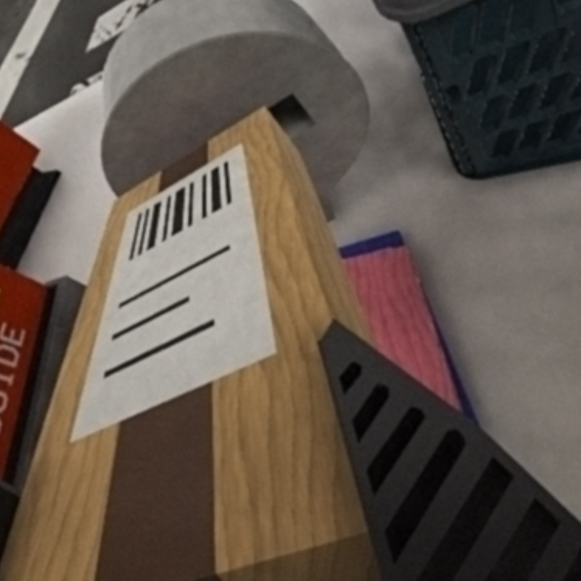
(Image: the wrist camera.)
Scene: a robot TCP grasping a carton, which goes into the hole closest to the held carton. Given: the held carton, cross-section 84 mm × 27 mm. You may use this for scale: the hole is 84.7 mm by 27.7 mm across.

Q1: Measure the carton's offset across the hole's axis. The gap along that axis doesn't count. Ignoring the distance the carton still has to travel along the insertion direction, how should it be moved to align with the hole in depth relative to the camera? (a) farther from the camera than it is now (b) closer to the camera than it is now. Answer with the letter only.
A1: a

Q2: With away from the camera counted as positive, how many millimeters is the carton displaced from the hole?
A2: -23.8 mm

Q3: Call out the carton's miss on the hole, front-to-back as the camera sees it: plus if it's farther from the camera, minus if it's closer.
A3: -23.8 mm

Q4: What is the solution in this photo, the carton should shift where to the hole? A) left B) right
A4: B

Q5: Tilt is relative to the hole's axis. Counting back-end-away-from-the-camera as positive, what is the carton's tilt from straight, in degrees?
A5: -16 degrees

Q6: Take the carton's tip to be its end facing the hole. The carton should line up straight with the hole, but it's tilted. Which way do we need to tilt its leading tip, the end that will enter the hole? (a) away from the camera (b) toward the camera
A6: b

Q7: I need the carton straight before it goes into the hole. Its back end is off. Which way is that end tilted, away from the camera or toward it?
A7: Toward the camera.

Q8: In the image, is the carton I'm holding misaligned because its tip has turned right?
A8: Yes
